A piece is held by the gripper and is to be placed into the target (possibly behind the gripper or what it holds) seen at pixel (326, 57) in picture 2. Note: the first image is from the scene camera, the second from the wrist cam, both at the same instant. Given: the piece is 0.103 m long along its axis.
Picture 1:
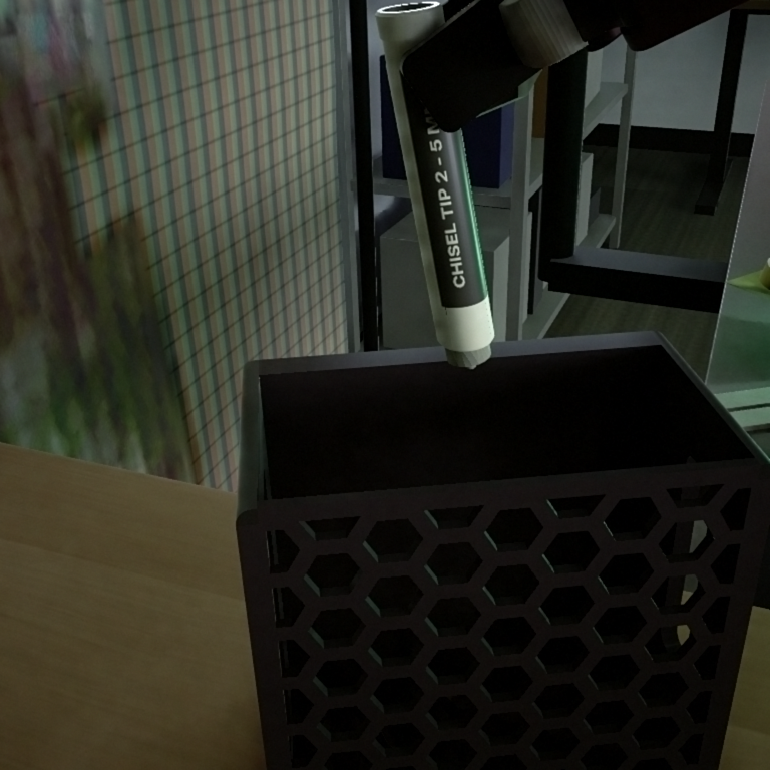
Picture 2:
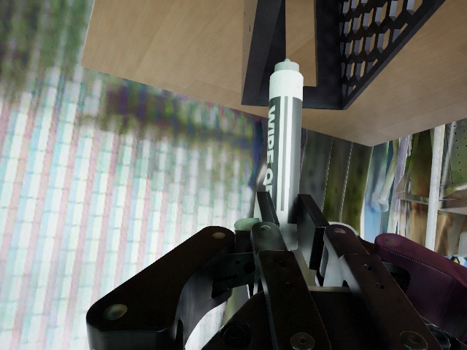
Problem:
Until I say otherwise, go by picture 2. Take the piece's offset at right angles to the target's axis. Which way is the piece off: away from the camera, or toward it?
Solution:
toward

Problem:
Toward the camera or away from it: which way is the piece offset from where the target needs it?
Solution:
Toward

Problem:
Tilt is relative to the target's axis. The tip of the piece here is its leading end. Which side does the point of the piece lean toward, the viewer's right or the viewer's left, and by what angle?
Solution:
The viewer's right, 3°

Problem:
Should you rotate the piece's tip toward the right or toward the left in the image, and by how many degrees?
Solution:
Toward the left, 3°

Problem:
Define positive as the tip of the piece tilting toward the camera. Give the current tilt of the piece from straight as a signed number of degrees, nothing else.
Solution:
9

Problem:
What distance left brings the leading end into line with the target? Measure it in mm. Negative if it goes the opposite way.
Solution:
-21.2

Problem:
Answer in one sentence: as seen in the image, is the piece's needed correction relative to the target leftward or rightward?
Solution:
Its needed correction is rightward.
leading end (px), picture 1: (471, 368)
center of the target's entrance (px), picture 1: (485, 412)
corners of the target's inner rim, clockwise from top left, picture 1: (258, 374), (661, 344), (756, 458), (256, 501)
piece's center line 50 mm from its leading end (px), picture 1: (445, 208)
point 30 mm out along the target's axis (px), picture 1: (487, 313)
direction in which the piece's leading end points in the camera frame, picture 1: [0.19, 0.86, 0.48]
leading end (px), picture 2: (287, 58)
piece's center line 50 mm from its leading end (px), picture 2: (283, 149)
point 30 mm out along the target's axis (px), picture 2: (329, 108)
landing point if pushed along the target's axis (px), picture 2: (287, 55)
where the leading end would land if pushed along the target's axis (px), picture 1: (471, 375)

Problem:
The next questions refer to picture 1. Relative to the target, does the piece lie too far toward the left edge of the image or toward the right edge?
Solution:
It lies too far toward the left edge.

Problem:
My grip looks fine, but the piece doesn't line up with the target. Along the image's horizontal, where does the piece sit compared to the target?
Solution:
To the left of it.
